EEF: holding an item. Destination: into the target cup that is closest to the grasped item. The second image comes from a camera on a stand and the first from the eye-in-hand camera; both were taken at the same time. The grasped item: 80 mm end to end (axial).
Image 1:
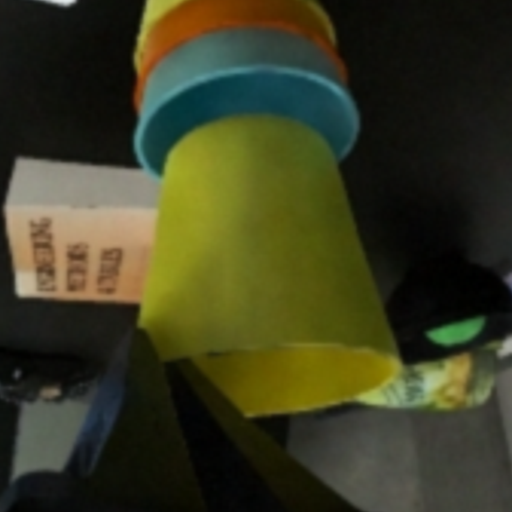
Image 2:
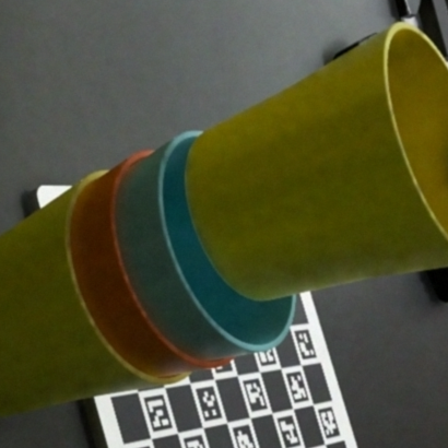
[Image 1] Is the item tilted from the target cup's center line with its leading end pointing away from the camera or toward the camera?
Away
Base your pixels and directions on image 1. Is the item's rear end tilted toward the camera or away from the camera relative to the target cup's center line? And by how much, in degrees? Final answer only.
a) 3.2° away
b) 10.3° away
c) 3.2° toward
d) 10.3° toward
c
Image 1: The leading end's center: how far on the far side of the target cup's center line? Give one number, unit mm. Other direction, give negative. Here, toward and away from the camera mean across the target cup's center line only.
7.1
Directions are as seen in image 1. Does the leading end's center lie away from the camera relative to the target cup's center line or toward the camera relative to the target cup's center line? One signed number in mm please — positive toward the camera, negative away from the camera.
-7.1
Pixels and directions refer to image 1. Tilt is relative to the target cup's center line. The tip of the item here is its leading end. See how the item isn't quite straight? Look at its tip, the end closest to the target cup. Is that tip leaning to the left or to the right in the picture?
Right
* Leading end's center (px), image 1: [249, 162]
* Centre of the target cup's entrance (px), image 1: [248, 144]
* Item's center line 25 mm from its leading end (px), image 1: [253, 224]
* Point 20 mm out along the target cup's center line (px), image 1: [254, 194]
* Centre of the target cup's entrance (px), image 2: [230, 239]
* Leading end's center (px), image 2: [228, 218]
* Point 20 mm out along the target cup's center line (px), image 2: [279, 220]
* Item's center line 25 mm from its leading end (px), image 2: [292, 195]
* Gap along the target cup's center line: 3.2 mm
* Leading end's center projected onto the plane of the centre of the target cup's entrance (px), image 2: [220, 222]
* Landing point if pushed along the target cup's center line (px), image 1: [248, 155]
